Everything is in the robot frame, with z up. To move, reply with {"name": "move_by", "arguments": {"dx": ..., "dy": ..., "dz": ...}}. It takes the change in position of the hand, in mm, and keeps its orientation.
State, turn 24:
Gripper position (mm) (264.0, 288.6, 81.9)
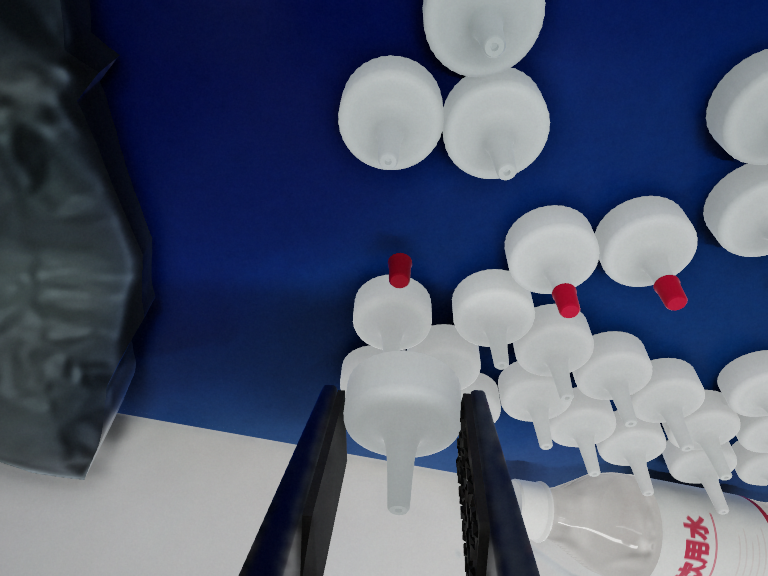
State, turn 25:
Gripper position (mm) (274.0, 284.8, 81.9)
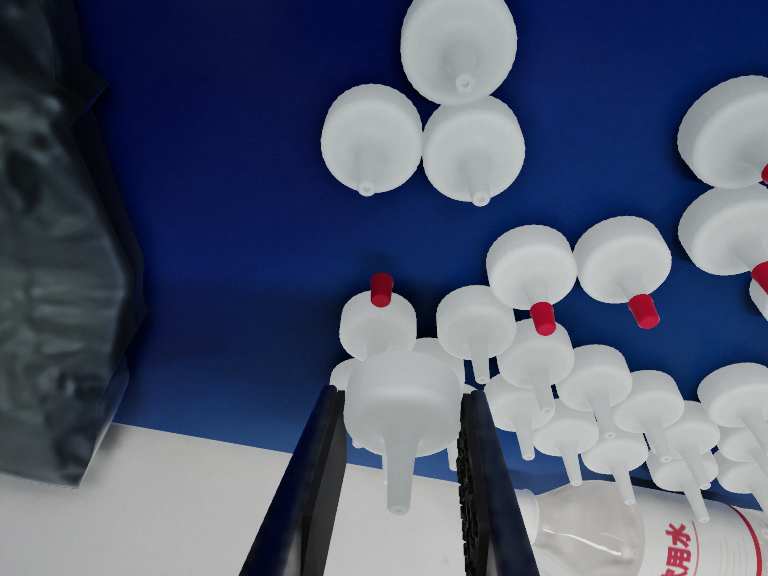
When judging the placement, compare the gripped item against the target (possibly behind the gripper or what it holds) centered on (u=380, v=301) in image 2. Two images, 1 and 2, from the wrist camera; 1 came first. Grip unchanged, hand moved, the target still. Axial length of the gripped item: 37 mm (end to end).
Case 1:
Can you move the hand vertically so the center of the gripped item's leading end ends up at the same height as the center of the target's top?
{"name": "move_by", "arguments": {"dx": 0.0, "dy": 0.0, "dz": -33.0}}

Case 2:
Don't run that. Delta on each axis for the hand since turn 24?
(10.0, -3.8, 0.0)

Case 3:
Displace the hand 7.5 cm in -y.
{"name": "move_by", "arguments": {"dx": 0.0, "dy": -75.0, "dz": 0.0}}
